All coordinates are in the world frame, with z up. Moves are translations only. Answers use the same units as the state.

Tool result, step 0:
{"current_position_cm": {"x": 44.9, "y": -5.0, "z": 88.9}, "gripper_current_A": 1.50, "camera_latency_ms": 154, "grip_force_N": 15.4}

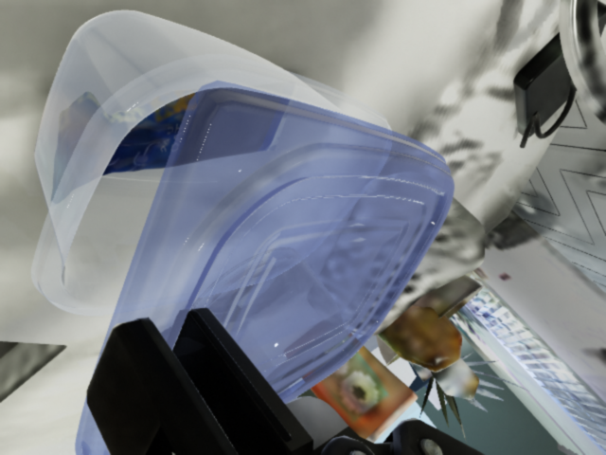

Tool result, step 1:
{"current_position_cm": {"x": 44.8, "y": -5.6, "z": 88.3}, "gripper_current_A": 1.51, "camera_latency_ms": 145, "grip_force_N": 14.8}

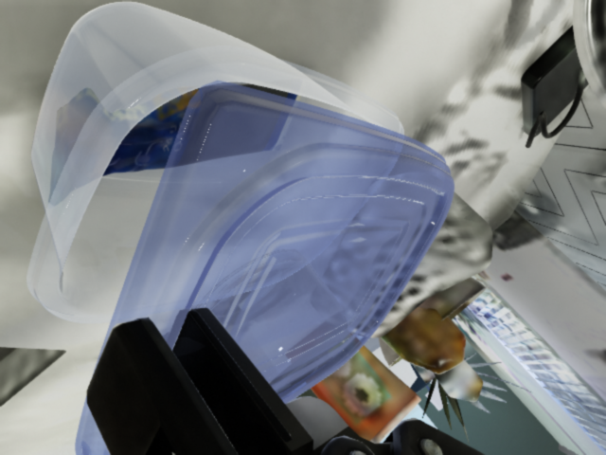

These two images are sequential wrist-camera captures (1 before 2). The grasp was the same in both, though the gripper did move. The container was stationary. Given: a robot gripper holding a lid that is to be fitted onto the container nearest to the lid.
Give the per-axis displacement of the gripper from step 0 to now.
{"x": -0.1, "y": -0.6, "z": -0.6}

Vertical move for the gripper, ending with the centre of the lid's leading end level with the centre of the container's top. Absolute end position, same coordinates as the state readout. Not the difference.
{"x": 44.8, "y": -5.6, "z": 84.5}

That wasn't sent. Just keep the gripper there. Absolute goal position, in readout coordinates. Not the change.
{"x": 44.8, "y": -5.6, "z": 88.3}
